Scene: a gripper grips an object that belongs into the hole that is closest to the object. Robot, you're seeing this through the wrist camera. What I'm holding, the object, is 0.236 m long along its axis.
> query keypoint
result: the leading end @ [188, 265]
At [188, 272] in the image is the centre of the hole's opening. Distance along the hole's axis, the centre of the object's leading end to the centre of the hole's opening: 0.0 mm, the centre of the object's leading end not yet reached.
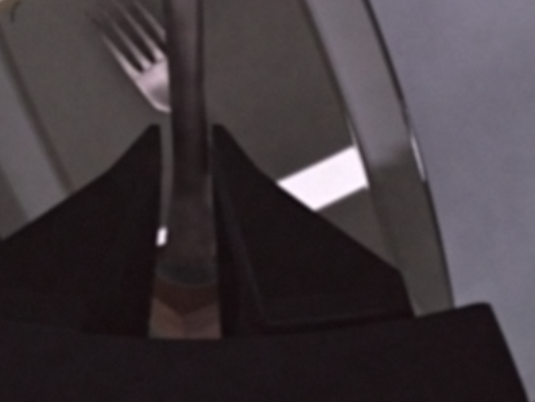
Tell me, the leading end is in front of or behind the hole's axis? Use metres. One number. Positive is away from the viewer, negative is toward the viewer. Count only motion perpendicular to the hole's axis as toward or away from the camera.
0.003

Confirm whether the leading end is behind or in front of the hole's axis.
Behind

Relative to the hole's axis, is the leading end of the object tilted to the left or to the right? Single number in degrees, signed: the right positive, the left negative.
-1.4

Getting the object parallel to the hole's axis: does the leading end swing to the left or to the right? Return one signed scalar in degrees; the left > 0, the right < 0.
-1.4

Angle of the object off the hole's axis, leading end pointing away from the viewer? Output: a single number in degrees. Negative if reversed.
-4.9

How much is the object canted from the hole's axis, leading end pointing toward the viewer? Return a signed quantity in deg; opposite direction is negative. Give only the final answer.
4.9

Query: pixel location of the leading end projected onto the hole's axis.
[188, 272]

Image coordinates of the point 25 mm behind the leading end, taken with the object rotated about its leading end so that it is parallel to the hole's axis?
[185, 232]

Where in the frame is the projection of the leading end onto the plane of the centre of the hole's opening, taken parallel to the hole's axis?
[188, 265]
